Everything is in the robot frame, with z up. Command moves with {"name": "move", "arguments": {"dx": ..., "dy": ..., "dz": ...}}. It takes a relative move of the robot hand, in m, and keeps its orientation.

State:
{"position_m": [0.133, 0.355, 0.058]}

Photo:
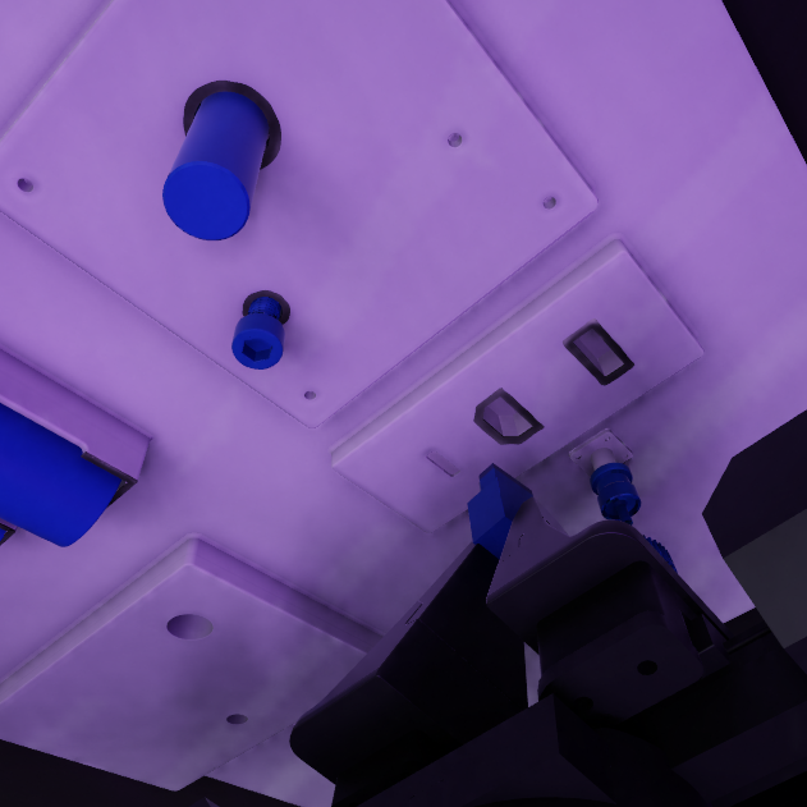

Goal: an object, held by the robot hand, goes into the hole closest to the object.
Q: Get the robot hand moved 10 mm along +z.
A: {"name": "move", "arguments": {"dx": 0.000, "dy": 0.000, "dz": 0.010}}
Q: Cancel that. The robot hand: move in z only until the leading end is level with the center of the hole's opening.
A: {"name": "move", "arguments": {"dx": 0.000, "dy": 0.000, "dz": -0.028}}
